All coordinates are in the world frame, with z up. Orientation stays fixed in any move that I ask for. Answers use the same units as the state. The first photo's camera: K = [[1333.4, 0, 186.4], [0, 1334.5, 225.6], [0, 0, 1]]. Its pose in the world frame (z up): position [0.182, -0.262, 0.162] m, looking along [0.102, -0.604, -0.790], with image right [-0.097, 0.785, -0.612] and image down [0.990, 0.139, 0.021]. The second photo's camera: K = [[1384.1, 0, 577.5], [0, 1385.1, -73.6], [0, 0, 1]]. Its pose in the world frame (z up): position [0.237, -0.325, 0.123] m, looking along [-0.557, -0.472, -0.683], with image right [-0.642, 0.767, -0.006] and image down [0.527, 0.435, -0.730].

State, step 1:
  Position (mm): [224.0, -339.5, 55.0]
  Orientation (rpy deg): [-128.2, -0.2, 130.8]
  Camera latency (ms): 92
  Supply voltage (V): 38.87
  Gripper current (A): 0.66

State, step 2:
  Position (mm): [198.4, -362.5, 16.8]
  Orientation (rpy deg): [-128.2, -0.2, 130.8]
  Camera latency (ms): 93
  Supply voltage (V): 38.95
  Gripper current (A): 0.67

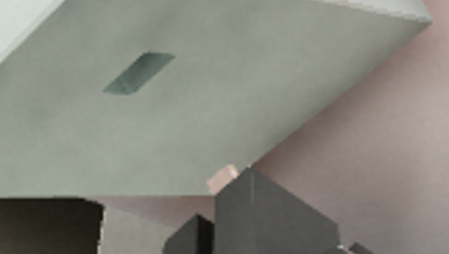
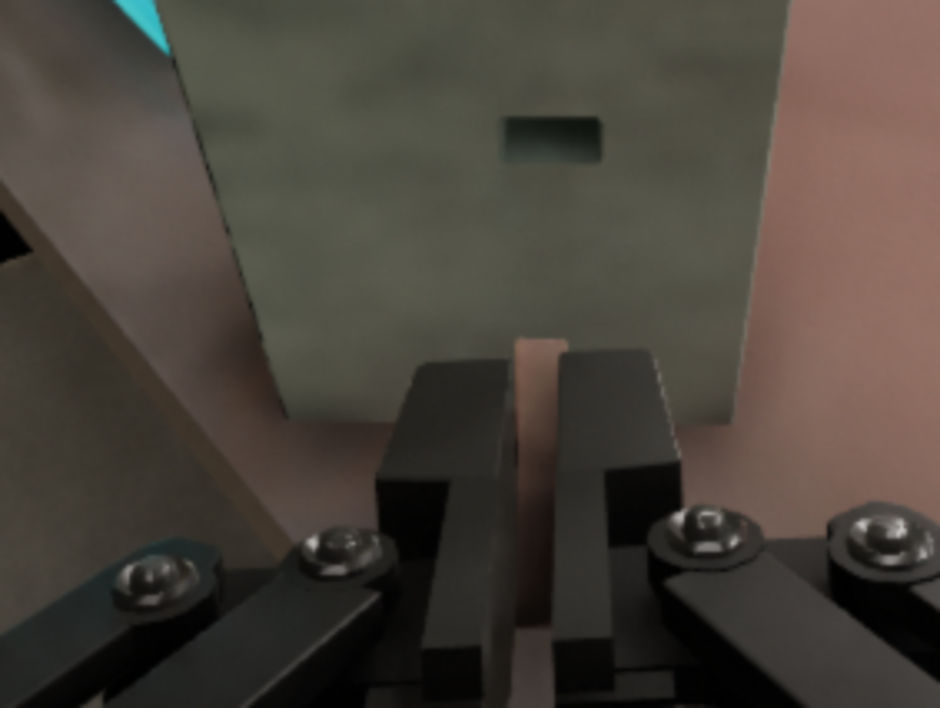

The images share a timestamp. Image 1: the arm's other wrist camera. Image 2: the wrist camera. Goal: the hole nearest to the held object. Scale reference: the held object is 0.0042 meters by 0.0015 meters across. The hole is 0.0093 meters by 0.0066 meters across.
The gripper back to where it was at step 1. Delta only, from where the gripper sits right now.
[25.6, 23.0, 38.2]
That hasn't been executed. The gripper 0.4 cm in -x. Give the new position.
[194.4, -362.5, 16.8]
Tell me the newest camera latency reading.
93 ms
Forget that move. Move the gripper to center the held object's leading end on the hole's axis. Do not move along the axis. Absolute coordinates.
[198.1, -362.1, 24.1]
